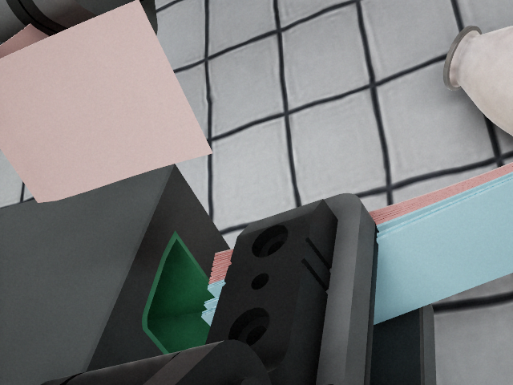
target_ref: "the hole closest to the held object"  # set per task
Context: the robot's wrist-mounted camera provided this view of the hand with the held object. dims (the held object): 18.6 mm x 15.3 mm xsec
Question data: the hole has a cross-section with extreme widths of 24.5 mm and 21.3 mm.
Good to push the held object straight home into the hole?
Not yet. Tilt the held object's rear end 8.2 deg toward the bottom of the picture and 2.9 deg further from the camera, pivoting on its leading end. Shift the held object 2.7 mm nearer to the camera. Then guide it straight in.
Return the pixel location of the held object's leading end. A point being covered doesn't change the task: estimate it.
(231, 310)
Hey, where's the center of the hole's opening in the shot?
(190, 315)
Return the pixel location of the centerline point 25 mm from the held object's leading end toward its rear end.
(344, 272)
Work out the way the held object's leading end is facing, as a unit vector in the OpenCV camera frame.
[-0.84, 0.35, 0.41]
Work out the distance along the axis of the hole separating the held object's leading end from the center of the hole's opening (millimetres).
7.9
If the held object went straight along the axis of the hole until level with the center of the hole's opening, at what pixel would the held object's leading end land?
(197, 316)
